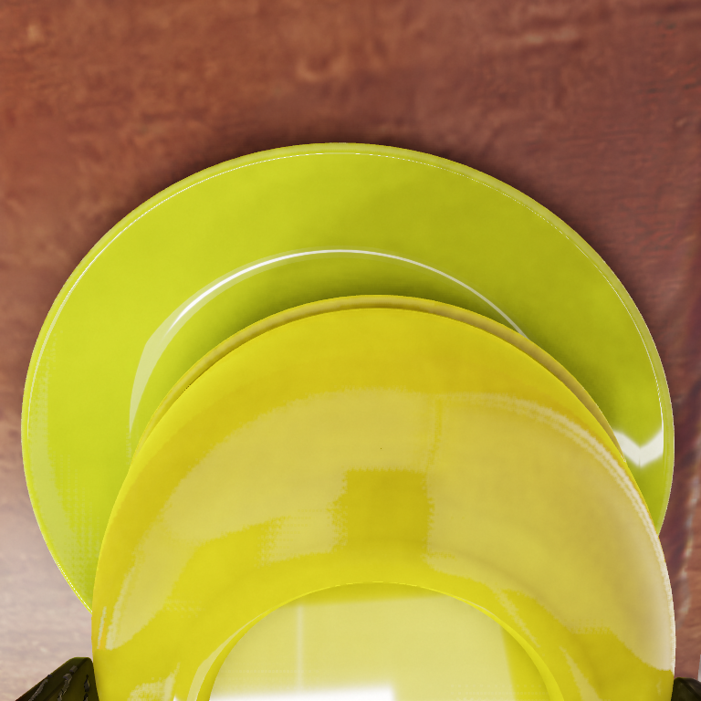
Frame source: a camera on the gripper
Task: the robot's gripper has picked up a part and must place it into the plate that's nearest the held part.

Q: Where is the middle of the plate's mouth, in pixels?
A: [339, 491]
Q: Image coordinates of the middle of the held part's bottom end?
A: [374, 547]
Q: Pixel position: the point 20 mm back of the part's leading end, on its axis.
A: [375, 607]
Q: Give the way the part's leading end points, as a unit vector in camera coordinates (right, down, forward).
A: [0.04, -0.18, 0.98]
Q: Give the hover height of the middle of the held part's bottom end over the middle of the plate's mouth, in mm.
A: 8
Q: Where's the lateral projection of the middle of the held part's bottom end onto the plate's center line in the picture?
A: [337, 509]
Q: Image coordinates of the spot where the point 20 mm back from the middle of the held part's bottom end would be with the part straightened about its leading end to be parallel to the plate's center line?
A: [375, 615]
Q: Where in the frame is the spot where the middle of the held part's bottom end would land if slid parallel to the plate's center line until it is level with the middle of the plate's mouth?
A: [374, 526]
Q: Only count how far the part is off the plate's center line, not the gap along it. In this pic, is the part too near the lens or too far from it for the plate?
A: Too far
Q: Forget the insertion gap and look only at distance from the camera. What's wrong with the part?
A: Too far from the camera.
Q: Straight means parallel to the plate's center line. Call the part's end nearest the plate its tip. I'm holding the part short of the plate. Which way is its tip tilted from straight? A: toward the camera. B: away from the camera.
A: B
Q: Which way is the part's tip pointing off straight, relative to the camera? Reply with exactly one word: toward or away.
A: away
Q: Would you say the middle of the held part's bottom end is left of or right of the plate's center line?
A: Right
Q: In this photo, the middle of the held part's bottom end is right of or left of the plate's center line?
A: Right
